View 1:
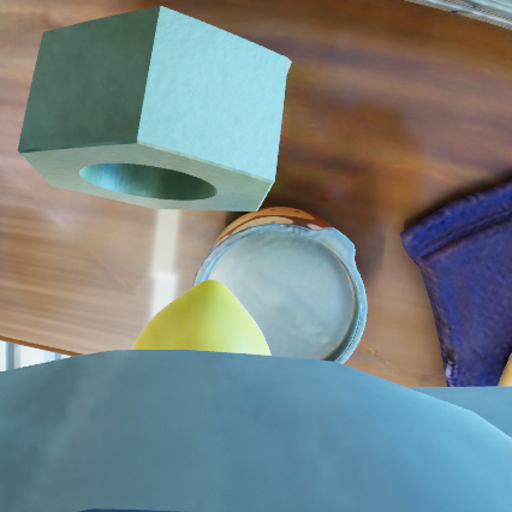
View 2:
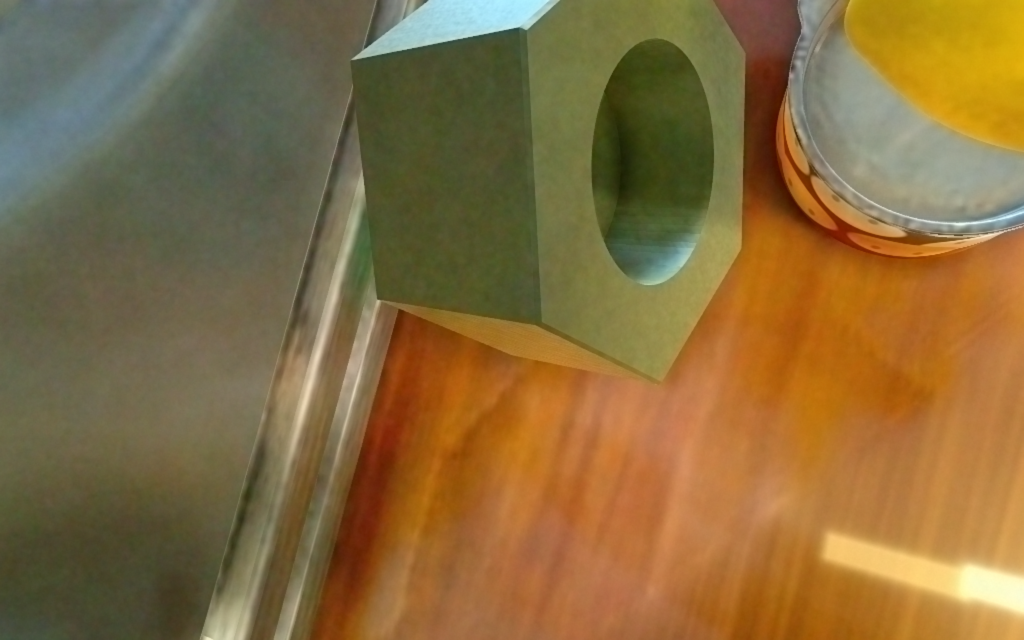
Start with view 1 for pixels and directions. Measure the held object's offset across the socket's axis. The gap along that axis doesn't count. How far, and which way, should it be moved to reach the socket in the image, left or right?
21 mm left
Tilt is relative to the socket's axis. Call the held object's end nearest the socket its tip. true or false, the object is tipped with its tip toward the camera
false
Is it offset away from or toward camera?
Toward
